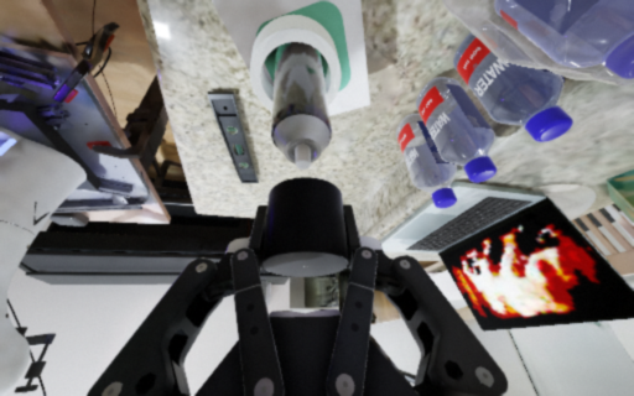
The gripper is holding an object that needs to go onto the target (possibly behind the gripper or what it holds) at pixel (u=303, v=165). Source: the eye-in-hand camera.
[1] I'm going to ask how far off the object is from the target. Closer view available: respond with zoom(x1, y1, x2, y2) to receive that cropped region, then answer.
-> zoom(230, 130, 370, 270)
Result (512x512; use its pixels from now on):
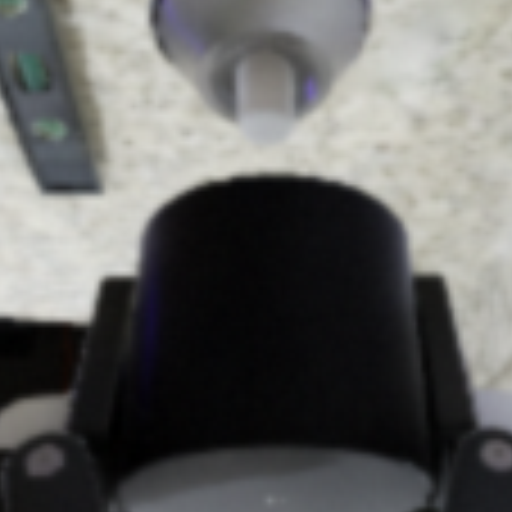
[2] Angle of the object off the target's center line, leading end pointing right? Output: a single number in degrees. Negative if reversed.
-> 1.9
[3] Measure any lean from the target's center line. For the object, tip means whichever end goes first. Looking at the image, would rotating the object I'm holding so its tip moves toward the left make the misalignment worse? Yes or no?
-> No
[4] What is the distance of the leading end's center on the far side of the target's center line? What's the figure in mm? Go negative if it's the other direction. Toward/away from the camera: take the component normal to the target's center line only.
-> 2
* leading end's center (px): (275, 254)
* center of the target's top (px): (266, 130)
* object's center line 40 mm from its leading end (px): (276, 457)
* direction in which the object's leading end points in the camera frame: [-0.03, -0.84, 0.54]
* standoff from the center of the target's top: 30 mm
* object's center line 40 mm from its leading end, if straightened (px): (284, 456)
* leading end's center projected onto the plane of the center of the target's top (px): (270, 135)
